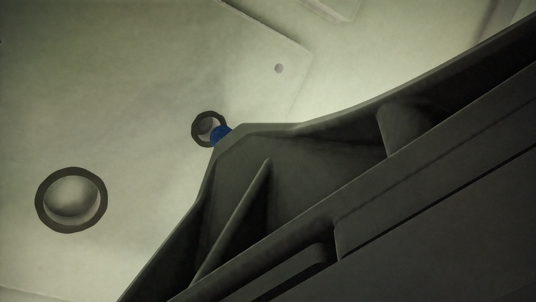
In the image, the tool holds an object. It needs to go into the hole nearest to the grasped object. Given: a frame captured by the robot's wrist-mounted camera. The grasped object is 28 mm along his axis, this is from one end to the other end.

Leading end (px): (221, 136)
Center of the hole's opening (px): (209, 129)
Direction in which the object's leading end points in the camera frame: [-0.39, -0.27, 0.88]
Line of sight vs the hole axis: 23°
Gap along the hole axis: 5.2 mm
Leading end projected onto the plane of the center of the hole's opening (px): (216, 132)
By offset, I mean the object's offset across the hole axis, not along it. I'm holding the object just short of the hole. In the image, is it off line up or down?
down
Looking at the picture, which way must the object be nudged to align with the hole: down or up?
Up
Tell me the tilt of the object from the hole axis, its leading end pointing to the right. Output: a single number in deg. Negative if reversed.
1
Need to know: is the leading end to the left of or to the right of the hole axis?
Right
